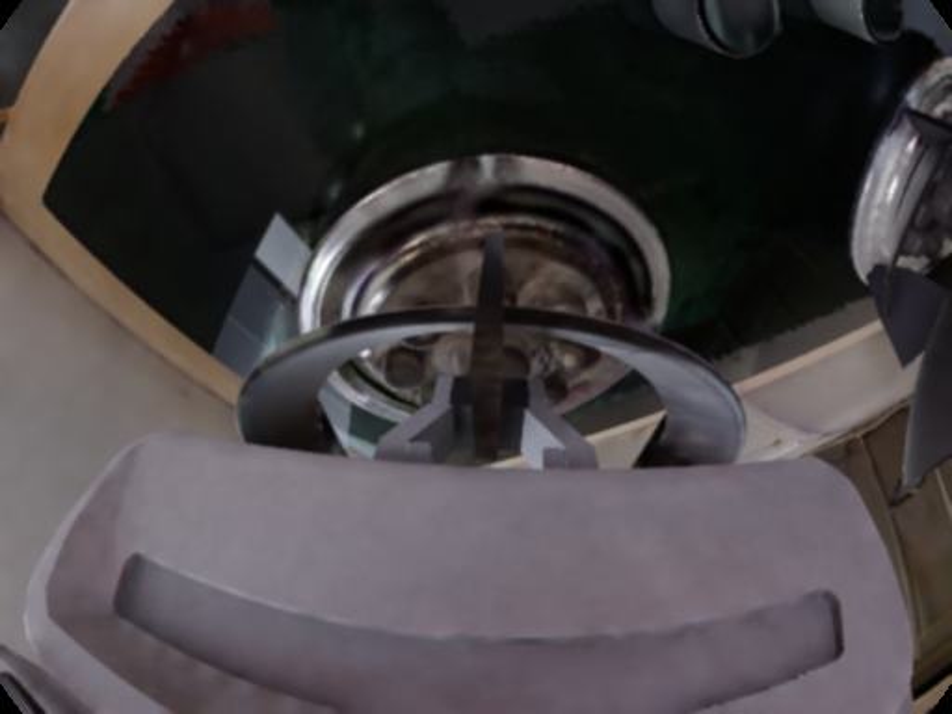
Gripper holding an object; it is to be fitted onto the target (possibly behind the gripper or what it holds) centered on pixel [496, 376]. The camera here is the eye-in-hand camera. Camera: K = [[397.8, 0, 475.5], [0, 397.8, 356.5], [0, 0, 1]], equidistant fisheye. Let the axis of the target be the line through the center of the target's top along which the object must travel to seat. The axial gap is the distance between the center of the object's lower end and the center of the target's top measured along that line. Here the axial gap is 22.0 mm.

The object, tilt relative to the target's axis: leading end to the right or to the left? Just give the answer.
Right

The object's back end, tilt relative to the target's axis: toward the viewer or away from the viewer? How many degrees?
1.3° toward

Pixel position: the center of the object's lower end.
(491, 410)

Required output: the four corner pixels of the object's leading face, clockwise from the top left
(297, 399), (495, 223), (687, 413), (489, 485)

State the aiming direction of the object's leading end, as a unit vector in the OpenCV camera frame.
[0.06, -0.77, 0.63]

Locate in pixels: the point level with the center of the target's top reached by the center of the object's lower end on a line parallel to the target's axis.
(487, 377)

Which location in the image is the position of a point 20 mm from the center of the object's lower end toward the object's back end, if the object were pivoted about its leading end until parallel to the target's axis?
(495, 443)
